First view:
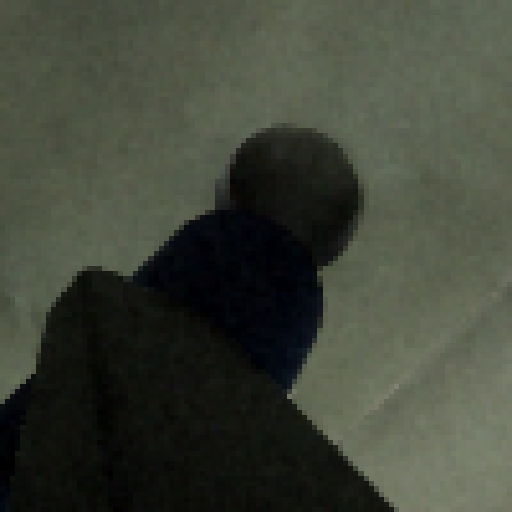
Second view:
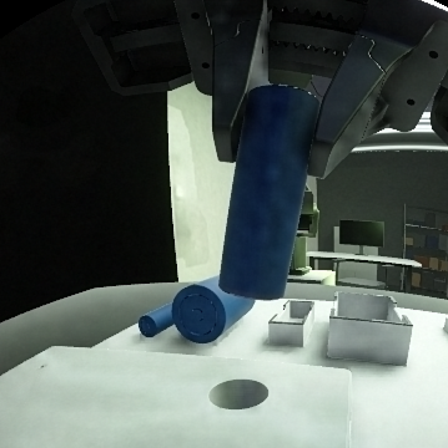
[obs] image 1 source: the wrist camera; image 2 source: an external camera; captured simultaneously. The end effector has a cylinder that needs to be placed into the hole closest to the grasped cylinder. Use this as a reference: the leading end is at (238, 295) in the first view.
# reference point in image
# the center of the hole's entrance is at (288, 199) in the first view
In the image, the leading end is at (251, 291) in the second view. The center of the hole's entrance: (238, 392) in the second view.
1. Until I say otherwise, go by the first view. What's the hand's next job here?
Tilt the cylinder's tail end 9° right and 8° toward the top of the picture, pivoting on its leading end. Move the cylinder 2.6 mm right and 4.1 mm toward the top of the picture. Then push it straight in.
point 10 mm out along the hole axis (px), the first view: (281, 214)
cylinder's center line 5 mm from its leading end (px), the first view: (223, 316)
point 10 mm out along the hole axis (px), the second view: (235, 360)
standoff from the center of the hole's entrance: 28.4 mm
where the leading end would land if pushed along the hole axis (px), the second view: (255, 392)
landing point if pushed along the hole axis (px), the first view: (265, 237)
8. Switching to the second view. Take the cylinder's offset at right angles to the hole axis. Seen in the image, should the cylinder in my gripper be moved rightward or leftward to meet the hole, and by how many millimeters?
Leftward, 4.9 mm
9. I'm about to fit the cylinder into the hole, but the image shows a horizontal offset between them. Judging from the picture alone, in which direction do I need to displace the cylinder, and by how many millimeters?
Left, 4.9 mm.
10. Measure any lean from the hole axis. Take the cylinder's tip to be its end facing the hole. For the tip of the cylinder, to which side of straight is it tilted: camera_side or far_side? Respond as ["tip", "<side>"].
["tip", "far_side"]
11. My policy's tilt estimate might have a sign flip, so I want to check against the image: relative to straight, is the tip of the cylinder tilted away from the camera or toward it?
The tip is tilted away from the camera.
